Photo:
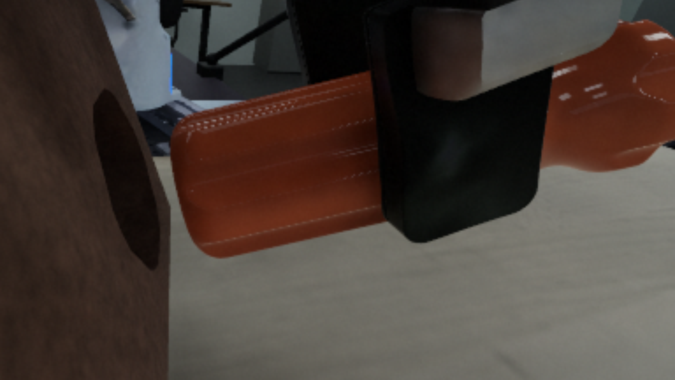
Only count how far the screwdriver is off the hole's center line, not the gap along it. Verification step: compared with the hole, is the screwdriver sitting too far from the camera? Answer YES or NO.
YES
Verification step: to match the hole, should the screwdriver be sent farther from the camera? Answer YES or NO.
NO
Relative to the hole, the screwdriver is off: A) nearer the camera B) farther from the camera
B
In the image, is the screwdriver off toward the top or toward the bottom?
Bottom
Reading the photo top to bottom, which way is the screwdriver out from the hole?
Toward the bottom
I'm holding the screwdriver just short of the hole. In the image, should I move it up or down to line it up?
up
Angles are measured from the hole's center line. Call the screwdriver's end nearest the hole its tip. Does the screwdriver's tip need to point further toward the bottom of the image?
Yes
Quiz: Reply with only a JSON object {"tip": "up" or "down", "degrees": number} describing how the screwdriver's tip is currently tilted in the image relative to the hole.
{"tip": "up", "degrees": 2}
